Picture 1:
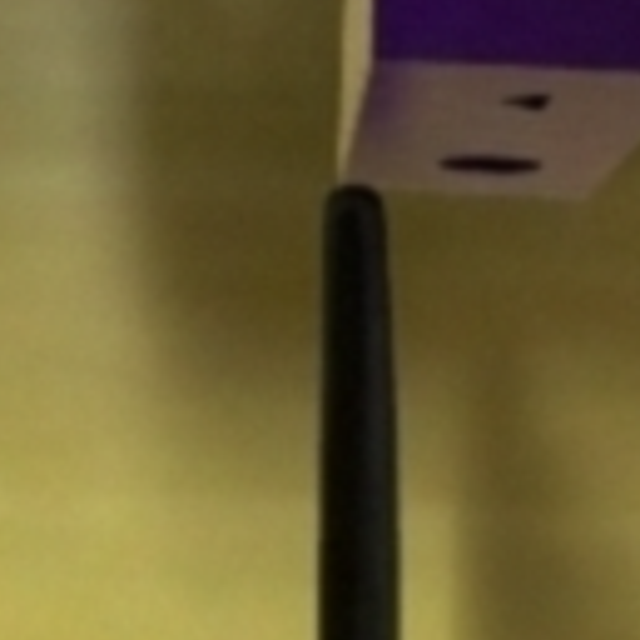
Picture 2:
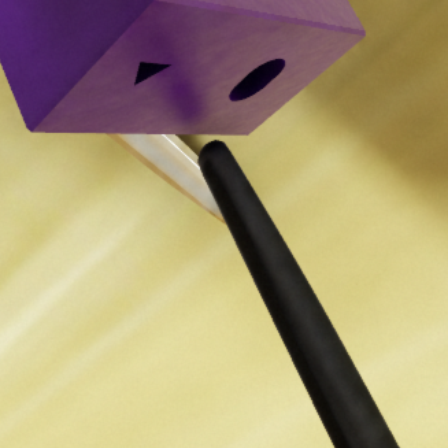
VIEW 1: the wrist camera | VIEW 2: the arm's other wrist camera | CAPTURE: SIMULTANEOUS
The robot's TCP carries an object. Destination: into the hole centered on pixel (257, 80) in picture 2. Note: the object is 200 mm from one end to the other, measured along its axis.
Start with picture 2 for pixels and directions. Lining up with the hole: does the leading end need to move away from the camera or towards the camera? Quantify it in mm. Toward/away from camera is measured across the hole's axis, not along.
Towards, 5.8 mm
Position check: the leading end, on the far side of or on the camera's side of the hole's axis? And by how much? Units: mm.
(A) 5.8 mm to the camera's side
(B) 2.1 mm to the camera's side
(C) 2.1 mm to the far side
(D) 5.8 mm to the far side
D
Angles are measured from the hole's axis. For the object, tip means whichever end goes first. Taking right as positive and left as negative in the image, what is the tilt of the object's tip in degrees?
-2°
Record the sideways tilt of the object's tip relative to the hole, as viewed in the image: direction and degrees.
Left, 2°
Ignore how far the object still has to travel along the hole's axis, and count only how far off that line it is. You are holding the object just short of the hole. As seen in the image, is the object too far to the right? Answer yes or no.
No
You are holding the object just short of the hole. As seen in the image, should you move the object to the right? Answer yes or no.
Yes
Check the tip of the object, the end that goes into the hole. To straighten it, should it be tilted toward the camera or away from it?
Toward the camera
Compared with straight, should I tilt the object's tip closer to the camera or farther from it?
Closer to the camera.
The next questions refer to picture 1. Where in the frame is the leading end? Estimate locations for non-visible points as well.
[353, 184]
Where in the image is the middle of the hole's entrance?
[490, 164]
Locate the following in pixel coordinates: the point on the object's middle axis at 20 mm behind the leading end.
[357, 467]
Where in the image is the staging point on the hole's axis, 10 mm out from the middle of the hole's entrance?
[482, 308]
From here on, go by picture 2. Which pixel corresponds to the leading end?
[206, 145]
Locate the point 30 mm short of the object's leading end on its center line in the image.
[337, 392]
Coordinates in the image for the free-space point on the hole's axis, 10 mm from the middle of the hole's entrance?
[298, 161]
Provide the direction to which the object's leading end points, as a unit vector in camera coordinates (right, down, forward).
[-0.44, -0.82, 0.37]
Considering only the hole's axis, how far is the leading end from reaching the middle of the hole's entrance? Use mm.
1.7 mm
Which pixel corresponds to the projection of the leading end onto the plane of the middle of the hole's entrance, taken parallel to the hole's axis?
[200, 132]
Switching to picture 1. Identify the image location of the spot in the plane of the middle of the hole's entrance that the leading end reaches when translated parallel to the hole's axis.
[354, 159]
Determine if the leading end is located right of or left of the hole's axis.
Left
